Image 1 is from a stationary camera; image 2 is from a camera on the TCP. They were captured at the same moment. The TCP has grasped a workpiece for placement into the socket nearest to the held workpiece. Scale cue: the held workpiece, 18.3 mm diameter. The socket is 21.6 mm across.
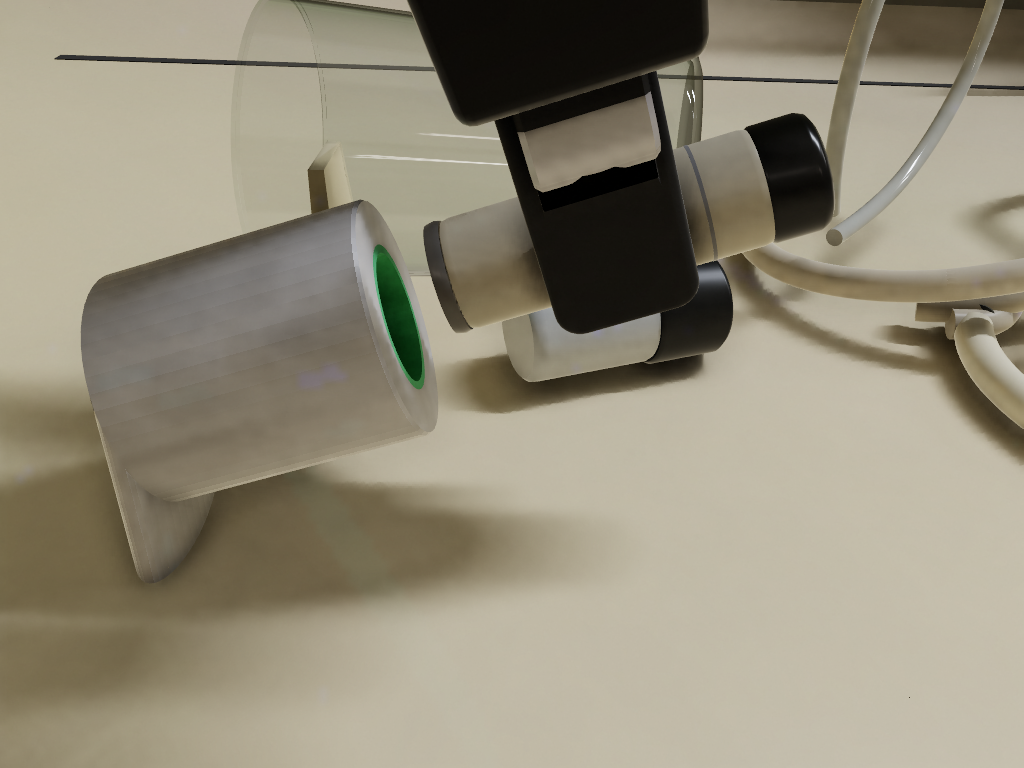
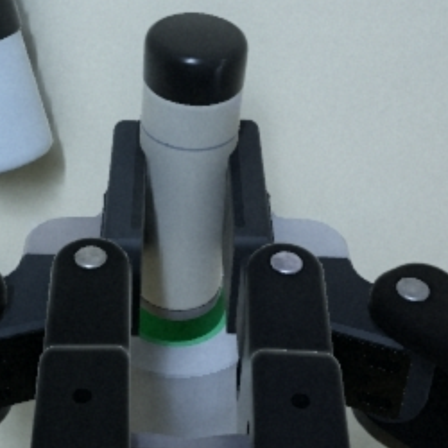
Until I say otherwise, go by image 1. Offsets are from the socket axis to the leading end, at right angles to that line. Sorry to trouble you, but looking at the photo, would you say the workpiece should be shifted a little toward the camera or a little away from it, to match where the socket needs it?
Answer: away
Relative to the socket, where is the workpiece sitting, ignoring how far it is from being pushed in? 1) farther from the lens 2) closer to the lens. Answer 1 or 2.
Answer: 2
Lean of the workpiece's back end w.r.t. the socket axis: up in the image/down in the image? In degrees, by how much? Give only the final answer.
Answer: up, 1 deg
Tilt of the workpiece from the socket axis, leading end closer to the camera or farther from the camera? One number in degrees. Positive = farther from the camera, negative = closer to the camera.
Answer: 1
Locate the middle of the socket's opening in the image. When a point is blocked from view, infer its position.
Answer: [400, 317]
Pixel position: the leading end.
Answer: [441, 279]
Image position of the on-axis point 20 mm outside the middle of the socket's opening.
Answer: [518, 284]
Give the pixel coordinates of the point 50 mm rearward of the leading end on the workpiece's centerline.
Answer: [751, 188]
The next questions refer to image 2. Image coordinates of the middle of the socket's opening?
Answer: [173, 304]
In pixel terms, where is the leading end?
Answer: [176, 288]
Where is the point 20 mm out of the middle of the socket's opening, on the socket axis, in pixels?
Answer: [179, 231]
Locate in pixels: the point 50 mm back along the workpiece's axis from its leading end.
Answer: [193, 83]
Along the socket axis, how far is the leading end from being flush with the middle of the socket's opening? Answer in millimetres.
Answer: 8.5 mm
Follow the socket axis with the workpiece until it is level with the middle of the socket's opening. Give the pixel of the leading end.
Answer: [173, 319]
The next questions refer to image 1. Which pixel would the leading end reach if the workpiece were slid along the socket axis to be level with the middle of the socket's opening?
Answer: [390, 294]
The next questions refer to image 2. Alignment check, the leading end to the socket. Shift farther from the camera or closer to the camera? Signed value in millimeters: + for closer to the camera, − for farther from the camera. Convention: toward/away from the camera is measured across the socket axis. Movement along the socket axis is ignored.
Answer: -4.5
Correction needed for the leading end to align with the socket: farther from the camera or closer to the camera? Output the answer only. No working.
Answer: farther
